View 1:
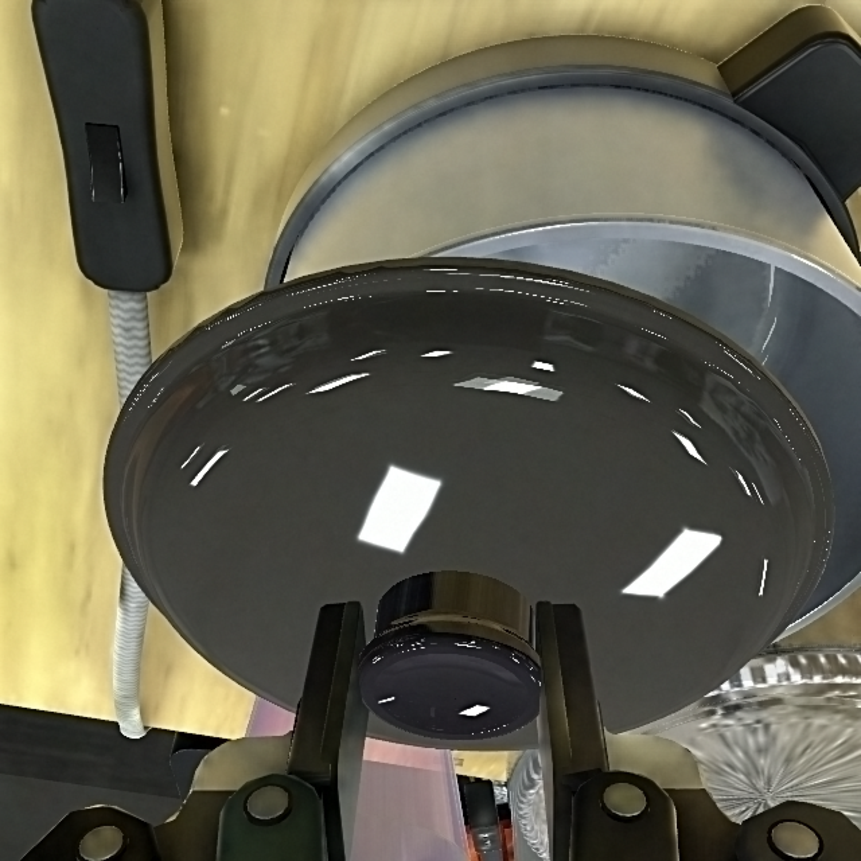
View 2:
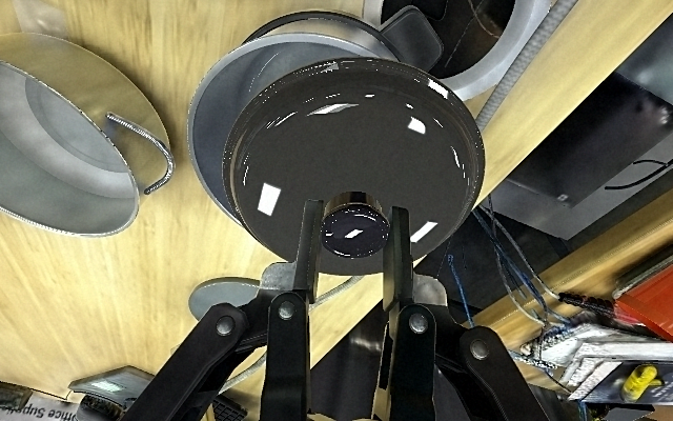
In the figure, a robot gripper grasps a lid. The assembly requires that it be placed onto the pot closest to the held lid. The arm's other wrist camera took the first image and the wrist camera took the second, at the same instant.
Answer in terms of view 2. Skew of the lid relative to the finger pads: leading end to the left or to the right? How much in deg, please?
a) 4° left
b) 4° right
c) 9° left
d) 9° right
a
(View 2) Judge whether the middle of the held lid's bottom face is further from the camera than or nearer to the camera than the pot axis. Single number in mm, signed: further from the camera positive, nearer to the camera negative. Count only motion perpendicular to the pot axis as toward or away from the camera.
1.6
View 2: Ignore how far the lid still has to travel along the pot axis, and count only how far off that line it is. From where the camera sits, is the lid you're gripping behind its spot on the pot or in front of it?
Behind
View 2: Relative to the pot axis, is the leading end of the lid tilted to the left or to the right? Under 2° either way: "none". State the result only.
Left
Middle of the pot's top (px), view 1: (576, 514)
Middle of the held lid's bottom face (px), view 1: (460, 548)
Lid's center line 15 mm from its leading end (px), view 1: (455, 622)
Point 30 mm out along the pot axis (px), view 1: (593, 657)
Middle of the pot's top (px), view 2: (311, 173)
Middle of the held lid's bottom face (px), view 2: (351, 194)
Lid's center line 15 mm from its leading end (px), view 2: (353, 214)
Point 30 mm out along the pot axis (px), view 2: (302, 212)
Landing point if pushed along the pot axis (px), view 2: (352, 182)
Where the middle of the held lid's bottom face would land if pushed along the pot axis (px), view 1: (459, 505)
